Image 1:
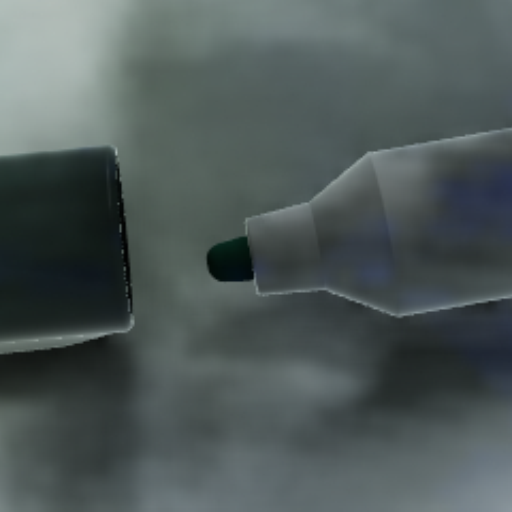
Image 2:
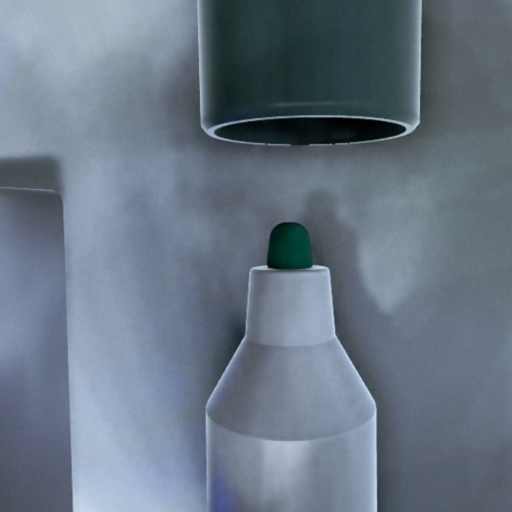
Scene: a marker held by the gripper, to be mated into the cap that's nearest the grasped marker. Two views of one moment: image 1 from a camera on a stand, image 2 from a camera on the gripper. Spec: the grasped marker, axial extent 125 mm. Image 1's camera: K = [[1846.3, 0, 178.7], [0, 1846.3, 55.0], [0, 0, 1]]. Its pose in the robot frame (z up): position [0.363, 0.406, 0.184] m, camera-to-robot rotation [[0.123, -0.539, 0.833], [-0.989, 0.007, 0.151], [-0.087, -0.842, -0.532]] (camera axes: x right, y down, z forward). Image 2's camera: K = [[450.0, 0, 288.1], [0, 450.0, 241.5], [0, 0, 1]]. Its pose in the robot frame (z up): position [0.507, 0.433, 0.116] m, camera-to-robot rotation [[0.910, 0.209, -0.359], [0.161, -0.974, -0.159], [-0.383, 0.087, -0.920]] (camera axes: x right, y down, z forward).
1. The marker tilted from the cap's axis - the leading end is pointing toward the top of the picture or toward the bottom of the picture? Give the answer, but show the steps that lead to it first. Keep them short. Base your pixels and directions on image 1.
Leading end at [207, 264]
20 mm back along its center line: [425, 227]
If it were straight, that would be at [426, 242]
The difference has a component of 15.6 px toward the top of the picture
At about 11.11 px/mm, that's 15.6 / 11.11 = 1.4 mm
Its back end leans asin(1.4 / 20) = 4° that way, so its leading end points toward the bottom of the picture
Answer: down
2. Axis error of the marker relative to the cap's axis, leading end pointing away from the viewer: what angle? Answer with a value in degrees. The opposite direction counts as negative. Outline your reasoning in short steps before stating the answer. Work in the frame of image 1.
Leading end at [207, 264]
20 mm back along its center line: [425, 227]
If it were straight, that would be at [426, 242]
The difference has a component of 0.6 px toward the viewer
At about 1.42 px/mm, that's 0.6 / 1.42 = 0.4 mm
Its back end leans asin(0.4 / 20) = 1° that way, so its leading end points away from the viewer
Answer: 1
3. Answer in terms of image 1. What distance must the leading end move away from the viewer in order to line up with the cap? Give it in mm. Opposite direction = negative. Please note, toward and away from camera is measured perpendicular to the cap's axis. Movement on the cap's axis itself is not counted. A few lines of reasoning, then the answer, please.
Image 1: leading end at [207, 264], cap at [124, 236]
Image 2: leading end at [289, 222], cap at [309, 133]
Let g be the gap along the axis, d the offset away from image 1's camera, and s the offset downward in image 1
s ≈ 3.3 mm
In image 1 it looks 7.2 mm out along the axis: 1.0 g + 0.03 d = 7.2
In image 2 it looks -1.8 mm across the axis (right is positive): 0.95 d - 0.31 s = -1.8
Solving: g = 7.2 mm, d = -0.8 mm
Answer: 0.8
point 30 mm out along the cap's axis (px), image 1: [451, 203]
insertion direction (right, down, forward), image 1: [-0.99, 0.10, -0.01]
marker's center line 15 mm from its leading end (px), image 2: [290, 390]
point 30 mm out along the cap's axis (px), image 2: [310, 485]
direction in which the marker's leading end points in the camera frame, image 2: [-0.01, -1.00, -0.02]
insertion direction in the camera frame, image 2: [-0.01, -1.00, -0.10]
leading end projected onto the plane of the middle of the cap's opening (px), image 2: [288, 138]
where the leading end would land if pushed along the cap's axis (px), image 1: [127, 272]
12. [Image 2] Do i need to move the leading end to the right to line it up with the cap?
yes
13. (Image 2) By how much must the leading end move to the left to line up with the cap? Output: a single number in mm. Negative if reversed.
-1.7
